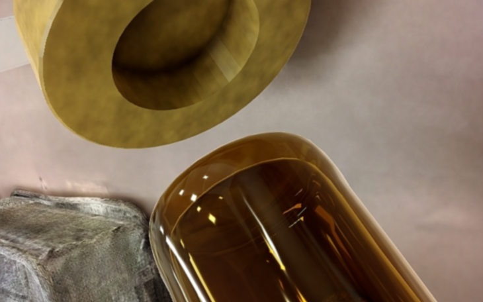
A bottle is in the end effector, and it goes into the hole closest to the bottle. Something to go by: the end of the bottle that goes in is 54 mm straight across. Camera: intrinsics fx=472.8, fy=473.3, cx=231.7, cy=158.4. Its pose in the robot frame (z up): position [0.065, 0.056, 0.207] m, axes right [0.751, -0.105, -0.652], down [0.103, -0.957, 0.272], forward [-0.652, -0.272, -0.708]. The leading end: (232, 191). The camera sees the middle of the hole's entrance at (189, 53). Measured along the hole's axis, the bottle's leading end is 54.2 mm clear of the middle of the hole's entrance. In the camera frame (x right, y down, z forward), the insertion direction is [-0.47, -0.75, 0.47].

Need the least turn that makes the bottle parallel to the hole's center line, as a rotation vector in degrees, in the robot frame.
[3, 2, -3]
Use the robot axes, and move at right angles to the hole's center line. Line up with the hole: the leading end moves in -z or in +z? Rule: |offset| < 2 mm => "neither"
-z
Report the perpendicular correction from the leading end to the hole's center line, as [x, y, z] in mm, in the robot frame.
[5.2, 2.0, -10.8]
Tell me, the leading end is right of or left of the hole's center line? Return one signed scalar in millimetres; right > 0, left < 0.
-11.4
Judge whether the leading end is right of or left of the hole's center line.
left
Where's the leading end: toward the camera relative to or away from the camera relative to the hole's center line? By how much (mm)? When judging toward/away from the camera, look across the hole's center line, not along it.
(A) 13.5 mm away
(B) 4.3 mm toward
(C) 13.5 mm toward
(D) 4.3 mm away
B
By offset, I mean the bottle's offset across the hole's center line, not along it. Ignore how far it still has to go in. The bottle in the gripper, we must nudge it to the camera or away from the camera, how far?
Away from the camera, 4.3 mm.
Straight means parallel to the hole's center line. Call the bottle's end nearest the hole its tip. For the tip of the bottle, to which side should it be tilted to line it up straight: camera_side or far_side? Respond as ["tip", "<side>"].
["tip", "camera_side"]
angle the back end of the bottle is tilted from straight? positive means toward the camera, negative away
+5°
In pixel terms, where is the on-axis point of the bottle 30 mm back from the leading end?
(286, 284)
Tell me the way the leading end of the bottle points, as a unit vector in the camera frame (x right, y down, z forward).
[-0.43, -0.72, 0.54]
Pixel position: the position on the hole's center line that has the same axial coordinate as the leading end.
(270, 175)
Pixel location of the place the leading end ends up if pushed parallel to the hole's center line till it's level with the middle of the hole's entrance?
(156, 63)
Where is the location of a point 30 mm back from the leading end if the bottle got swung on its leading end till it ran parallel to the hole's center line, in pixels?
(289, 285)
